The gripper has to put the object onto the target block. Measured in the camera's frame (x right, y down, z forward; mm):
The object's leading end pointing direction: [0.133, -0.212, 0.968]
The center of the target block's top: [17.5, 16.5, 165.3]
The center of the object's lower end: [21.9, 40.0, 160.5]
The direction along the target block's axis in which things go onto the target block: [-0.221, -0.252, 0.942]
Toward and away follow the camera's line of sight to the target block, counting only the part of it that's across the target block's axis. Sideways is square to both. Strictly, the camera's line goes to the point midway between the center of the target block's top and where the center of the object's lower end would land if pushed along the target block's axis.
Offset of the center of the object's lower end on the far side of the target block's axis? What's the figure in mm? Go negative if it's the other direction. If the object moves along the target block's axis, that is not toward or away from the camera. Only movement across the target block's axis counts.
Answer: 18.3
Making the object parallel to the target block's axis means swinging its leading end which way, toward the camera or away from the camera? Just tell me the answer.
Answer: toward
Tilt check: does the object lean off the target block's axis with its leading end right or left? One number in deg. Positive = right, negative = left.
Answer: 15
